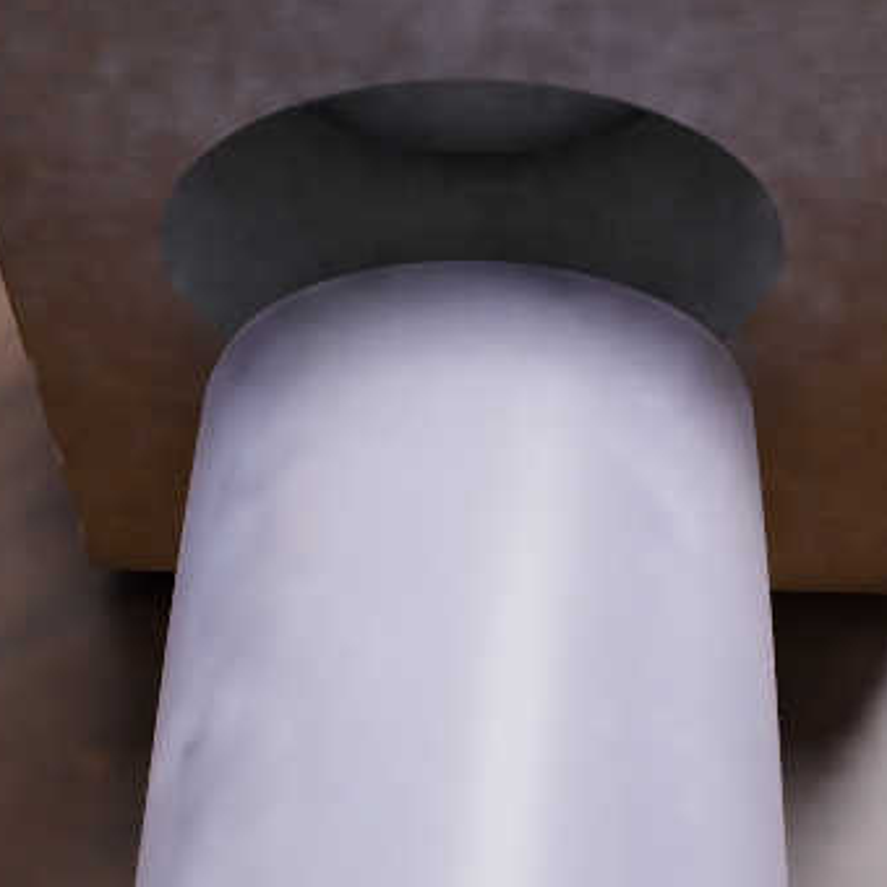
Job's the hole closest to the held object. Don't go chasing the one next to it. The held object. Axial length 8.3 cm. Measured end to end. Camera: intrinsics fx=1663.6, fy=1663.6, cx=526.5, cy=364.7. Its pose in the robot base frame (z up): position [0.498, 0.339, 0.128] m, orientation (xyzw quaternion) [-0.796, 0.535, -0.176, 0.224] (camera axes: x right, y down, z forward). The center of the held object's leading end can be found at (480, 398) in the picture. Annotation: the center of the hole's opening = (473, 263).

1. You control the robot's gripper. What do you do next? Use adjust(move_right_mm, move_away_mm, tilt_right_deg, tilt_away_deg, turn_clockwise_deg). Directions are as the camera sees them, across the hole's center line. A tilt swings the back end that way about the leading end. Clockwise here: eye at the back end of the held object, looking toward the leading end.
adjust(-0.5, -10.7, 1, 3, 0)
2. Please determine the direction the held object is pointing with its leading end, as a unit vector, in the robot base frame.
[0.93, 0.35, -0.05]
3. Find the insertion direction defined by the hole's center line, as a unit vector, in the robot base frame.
[0.93, 0.37, 0.00]
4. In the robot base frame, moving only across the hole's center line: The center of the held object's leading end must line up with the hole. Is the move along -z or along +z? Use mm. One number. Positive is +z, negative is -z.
+10.7
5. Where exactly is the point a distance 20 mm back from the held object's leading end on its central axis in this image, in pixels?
(471, 680)
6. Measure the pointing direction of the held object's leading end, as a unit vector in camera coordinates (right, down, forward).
[0.01, -0.81, 0.59]
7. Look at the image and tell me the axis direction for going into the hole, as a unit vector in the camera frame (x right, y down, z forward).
[-0.01, -0.84, 0.54]
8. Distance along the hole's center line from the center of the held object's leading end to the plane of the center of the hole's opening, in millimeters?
3.0 mm
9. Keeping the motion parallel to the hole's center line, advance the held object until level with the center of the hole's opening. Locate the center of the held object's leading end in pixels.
(481, 359)
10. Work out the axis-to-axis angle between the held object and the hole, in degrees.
3
